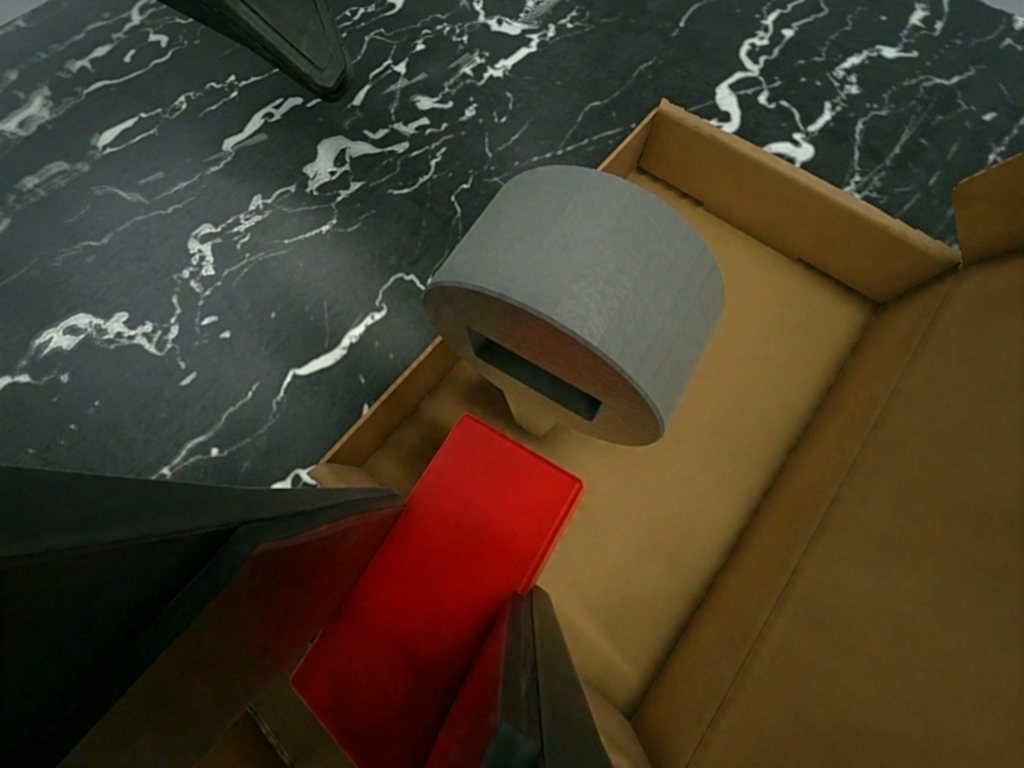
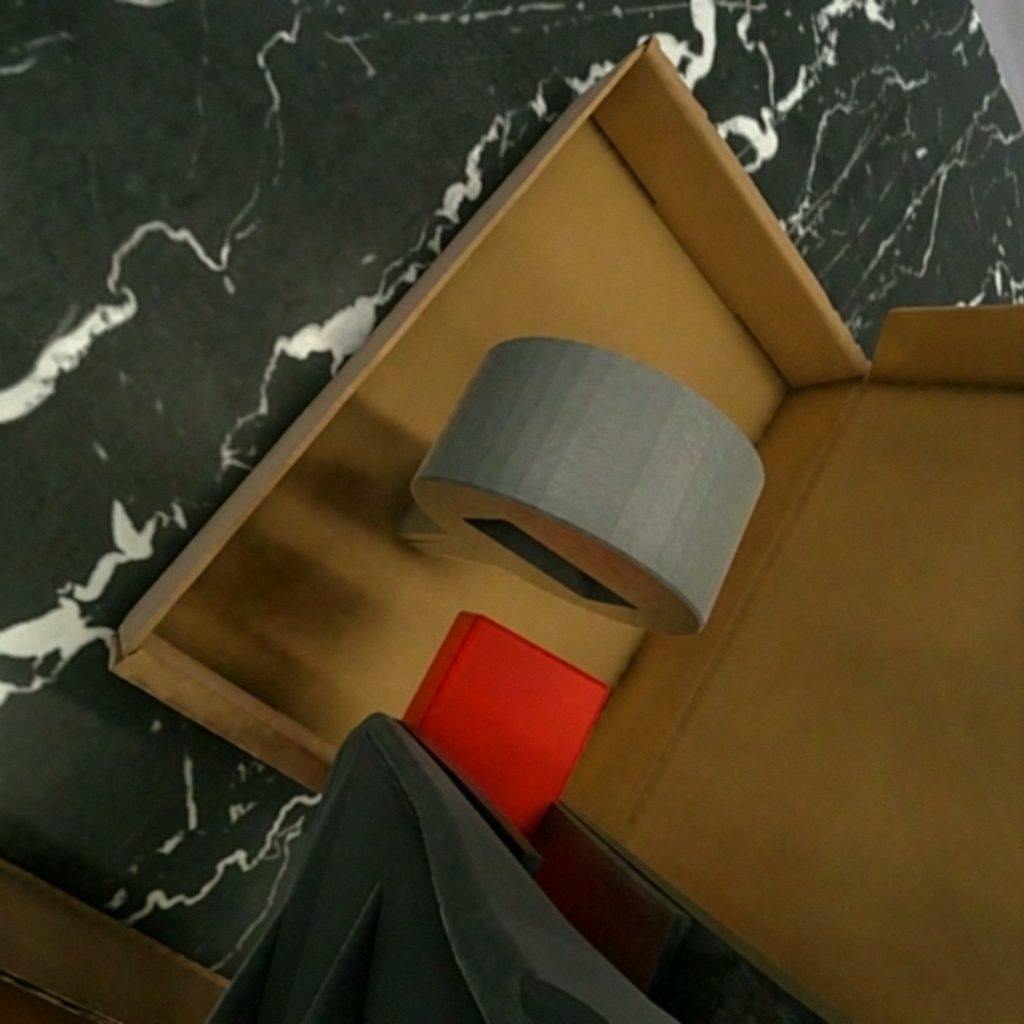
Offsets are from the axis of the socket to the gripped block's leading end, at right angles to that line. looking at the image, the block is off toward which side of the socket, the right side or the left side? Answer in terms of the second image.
the right side
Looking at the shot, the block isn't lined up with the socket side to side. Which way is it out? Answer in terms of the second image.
Right
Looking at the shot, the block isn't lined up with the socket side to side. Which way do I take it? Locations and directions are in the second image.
Left
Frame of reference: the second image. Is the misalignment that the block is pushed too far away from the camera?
Yes
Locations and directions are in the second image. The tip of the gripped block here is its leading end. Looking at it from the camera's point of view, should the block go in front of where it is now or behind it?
front
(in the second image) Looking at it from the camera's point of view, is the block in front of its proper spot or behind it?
behind
